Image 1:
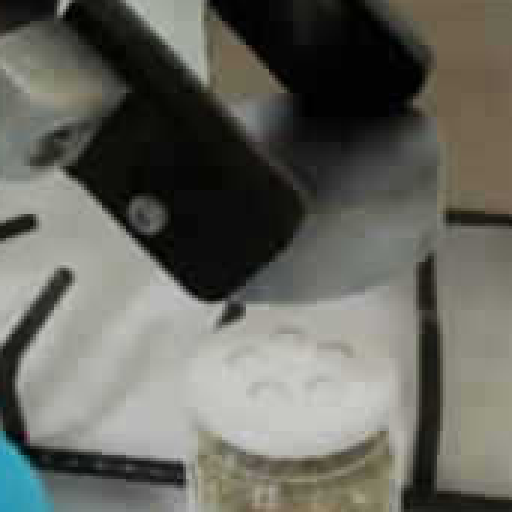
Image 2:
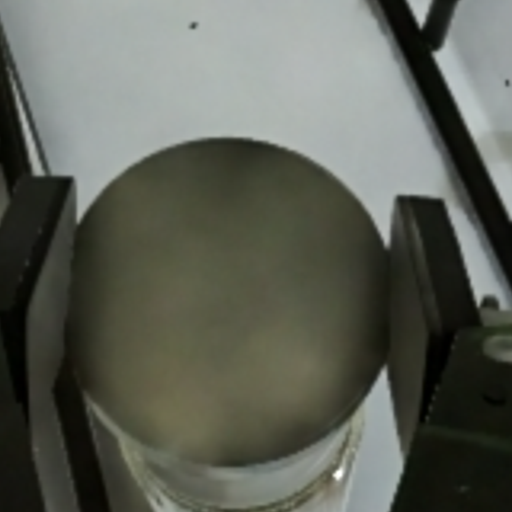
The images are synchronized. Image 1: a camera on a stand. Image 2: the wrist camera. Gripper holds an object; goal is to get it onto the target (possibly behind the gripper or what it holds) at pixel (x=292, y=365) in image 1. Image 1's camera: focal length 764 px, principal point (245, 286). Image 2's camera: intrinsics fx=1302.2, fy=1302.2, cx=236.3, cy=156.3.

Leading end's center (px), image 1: (300, 224)
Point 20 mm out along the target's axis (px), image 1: (291, 272)
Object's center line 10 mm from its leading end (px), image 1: (294, 168)
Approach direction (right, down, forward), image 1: [0.04, 0.84, 0.54]
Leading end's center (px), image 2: (225, 317)
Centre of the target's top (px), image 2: (235, 381)
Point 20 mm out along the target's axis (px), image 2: (230, 346)
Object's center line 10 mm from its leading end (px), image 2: (227, 300)
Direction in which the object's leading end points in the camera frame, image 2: [-0.04, 0.35, 0.93]
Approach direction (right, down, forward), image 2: [0.04, 0.41, 0.91]
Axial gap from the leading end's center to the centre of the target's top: 29.3 mm
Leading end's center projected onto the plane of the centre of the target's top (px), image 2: (233, 371)
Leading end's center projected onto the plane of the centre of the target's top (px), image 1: (301, 367)
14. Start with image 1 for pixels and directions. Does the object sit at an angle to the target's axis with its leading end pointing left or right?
Right
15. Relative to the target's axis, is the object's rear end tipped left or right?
Left
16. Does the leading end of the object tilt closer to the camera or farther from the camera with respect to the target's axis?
Farther
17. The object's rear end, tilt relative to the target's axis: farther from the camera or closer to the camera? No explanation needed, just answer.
Closer
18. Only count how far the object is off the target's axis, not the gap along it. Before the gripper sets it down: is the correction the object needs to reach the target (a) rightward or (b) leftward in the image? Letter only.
b
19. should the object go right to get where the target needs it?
no
